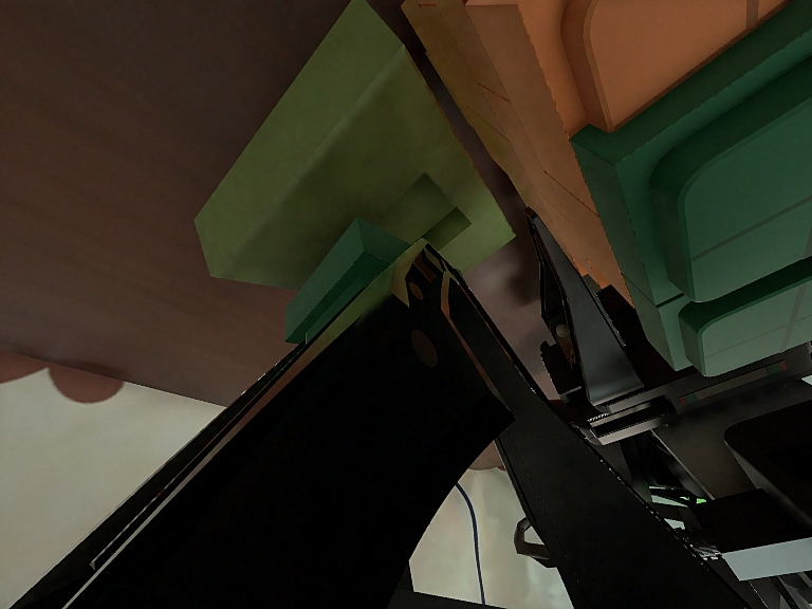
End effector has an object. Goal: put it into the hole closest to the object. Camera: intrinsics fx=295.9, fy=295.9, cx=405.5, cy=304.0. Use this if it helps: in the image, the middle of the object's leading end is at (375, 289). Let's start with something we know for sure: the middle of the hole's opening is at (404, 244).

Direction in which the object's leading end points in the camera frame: [-0.22, -0.79, 0.57]
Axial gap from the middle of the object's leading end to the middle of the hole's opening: 11.7 mm
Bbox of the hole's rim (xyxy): [321, 171, 472, 287]
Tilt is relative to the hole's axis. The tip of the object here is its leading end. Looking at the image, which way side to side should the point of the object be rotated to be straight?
Left
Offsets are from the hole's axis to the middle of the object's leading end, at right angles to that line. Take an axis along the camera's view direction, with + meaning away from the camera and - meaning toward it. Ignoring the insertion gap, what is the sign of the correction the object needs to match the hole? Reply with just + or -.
+
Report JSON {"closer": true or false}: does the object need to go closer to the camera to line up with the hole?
{"closer": false}
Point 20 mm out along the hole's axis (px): (439, 301)
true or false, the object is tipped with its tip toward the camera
false
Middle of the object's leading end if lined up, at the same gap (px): (424, 276)
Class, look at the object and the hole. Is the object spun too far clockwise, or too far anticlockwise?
anticlockwise
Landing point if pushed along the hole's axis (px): (355, 252)
